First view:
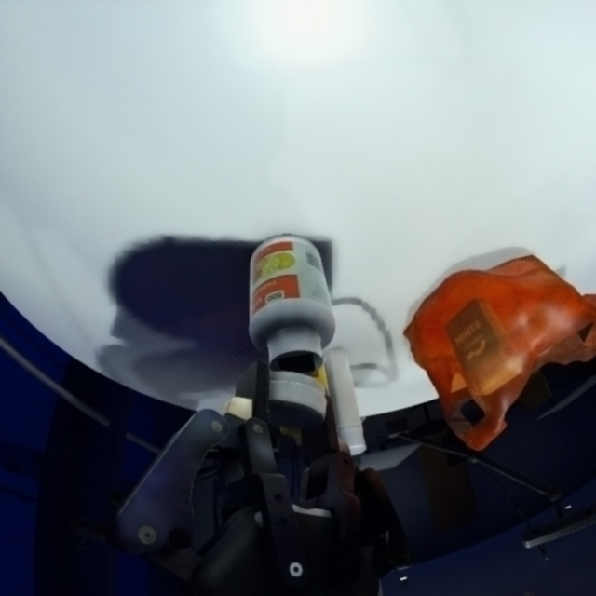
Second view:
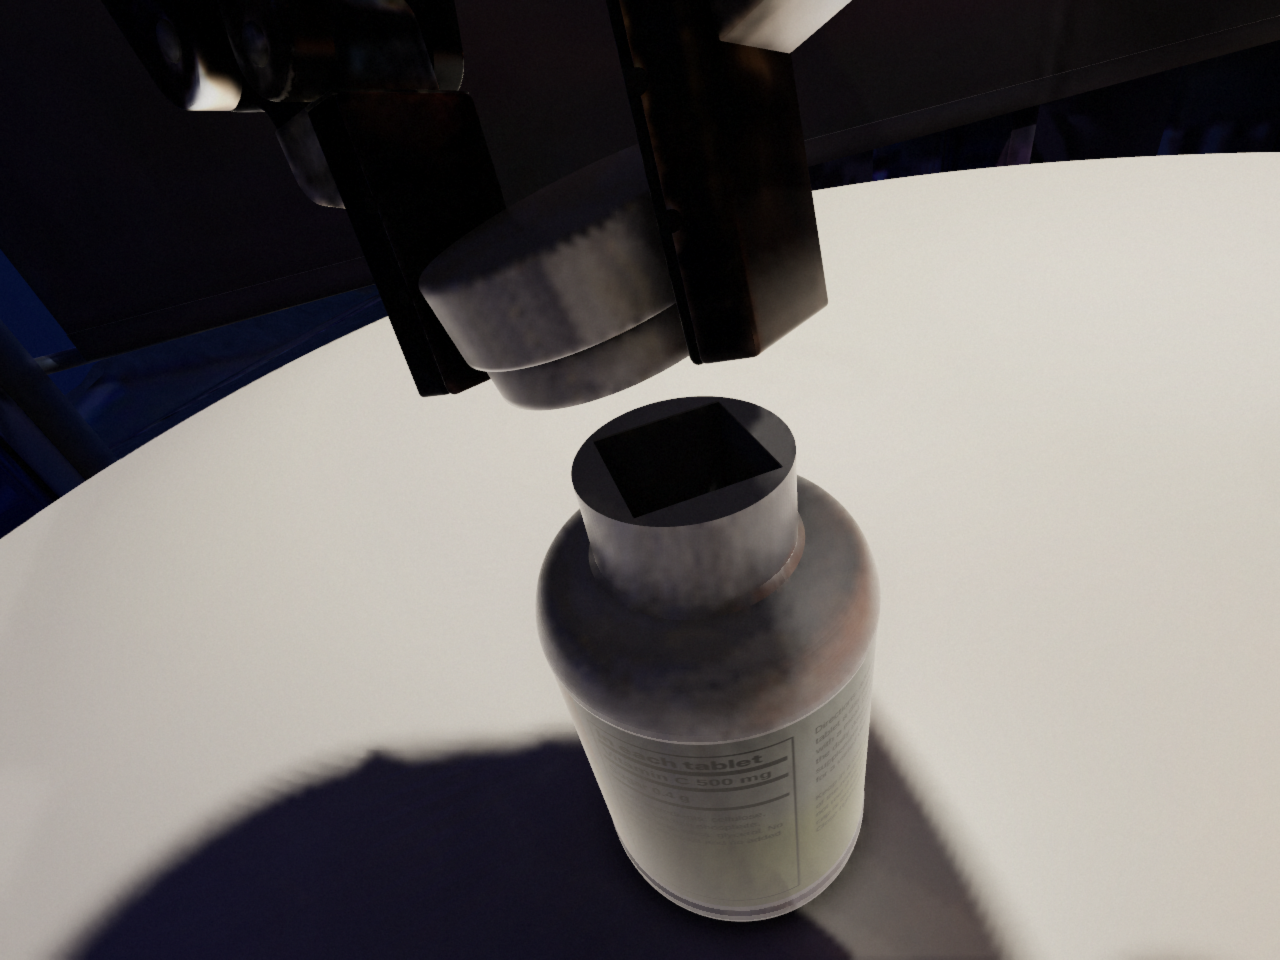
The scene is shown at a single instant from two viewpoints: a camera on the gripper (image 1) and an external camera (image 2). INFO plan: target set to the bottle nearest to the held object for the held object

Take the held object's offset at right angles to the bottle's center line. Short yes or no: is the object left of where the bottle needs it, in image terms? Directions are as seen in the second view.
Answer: Yes

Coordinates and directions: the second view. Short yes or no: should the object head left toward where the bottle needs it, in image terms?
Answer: No

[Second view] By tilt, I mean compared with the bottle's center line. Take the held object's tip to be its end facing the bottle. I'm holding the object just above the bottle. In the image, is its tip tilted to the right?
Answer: Yes

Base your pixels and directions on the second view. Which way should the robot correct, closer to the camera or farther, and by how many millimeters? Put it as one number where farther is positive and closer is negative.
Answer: -4.9 mm

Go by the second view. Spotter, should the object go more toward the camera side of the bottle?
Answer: Yes

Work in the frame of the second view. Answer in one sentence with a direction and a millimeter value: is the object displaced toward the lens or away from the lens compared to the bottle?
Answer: It is displaced 4.9 mm away from the lens.
